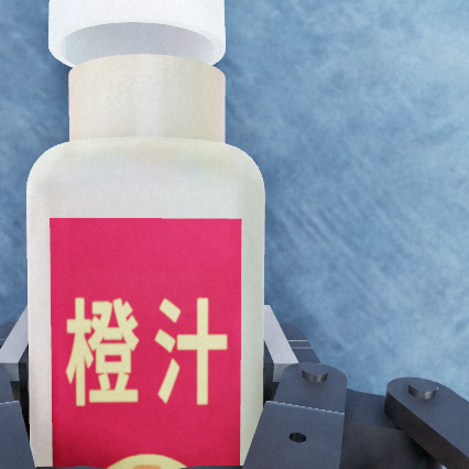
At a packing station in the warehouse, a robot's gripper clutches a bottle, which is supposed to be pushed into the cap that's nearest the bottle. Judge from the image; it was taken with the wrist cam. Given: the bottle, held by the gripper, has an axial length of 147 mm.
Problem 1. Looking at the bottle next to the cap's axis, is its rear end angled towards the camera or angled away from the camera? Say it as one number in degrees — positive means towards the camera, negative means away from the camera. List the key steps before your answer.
If it were straight, the bottle would be seen about 74° from end-on
It's seen about 74° from end-on
Its rear end leans 74 - 74 = 0°
=> 0

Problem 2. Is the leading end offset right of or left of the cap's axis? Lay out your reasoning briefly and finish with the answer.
Leading end at x=147, y=79, cap at x=138, y=52
Gap along the axis ≈ 6.0 mm
Pushed straight in, it lands at x=147, y=52
Its miss has a component of 9.1 px right
Scale that way ≈ 4.44 px/mm
Offset = 9.1 / 4.44 = 2.0 mm
=> right

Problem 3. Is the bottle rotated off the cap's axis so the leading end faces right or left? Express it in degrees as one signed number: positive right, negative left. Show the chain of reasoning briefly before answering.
Leading end at x=147, y=79
50 mm back along its center line: x=148, y=299
If it were straight, that would be at x=150, y=299
The difference has a component of 1.6 px left
At about 4.35 px/mm, that's 1.6 / 4.35 = 0.4 mm
Its rear end leans asin(0.4 / 50) = 0° that way
=> 0

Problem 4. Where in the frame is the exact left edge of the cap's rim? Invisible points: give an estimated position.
x=58, y=51

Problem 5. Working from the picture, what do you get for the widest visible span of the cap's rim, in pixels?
158 px

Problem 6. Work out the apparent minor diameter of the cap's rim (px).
54 px

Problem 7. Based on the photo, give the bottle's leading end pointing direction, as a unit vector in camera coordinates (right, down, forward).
[0.00, -1.00, -0.06]

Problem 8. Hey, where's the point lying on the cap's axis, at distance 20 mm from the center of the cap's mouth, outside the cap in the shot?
x=139, y=141
